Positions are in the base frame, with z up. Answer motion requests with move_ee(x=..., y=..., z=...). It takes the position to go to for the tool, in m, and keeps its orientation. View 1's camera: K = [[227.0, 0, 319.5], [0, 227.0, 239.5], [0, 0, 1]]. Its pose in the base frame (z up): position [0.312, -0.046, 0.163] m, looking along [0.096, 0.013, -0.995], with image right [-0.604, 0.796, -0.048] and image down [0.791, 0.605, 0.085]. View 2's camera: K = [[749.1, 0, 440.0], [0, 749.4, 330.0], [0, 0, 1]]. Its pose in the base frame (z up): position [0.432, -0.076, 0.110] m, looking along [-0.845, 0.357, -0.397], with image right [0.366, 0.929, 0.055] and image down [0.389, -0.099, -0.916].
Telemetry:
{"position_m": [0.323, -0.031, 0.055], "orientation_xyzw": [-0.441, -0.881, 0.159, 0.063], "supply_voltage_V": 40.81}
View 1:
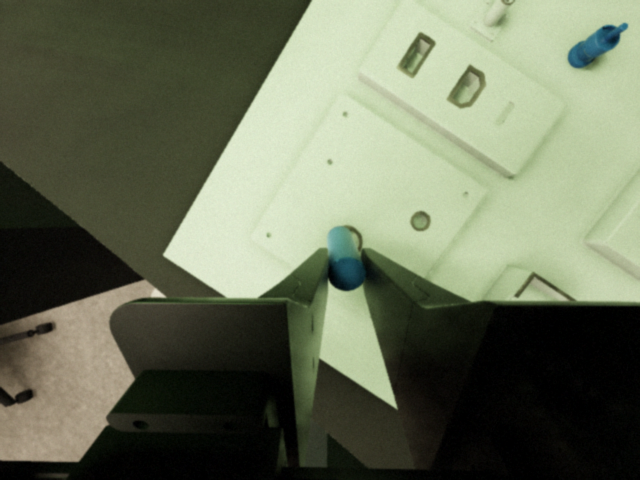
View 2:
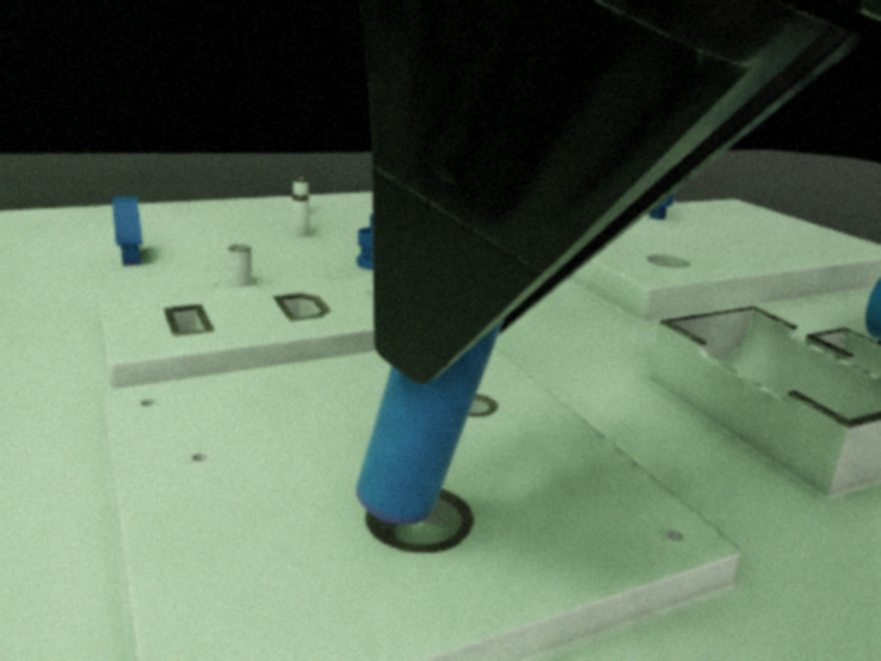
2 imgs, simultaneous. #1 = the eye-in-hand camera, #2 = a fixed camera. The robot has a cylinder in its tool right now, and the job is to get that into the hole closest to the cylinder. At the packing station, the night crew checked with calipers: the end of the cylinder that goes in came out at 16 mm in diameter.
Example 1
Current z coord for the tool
0.055 m
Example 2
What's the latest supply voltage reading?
40.81 V
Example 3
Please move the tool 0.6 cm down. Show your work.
Now at [0.323, -0.031, 0.055]
Move by [0.000, 0.000, -0.006]
x: 0.323 + 0.000 = 0.323
y: -0.031 + 0.000 = -0.031
z: 0.055 - 0.006 = 0.049
Answer: move_ee(x=0.323, y=-0.031, z=0.049)
